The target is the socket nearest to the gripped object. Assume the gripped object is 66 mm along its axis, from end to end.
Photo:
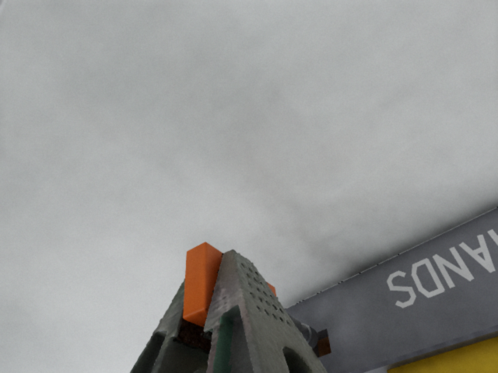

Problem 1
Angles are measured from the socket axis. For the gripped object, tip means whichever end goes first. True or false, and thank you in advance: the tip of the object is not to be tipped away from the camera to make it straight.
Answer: True
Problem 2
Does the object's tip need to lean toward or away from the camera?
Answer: It needs to lean toward the camera.
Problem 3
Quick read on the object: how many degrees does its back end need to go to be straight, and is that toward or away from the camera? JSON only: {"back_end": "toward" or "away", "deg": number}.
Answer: {"back_end": "away", "deg": 13.0}
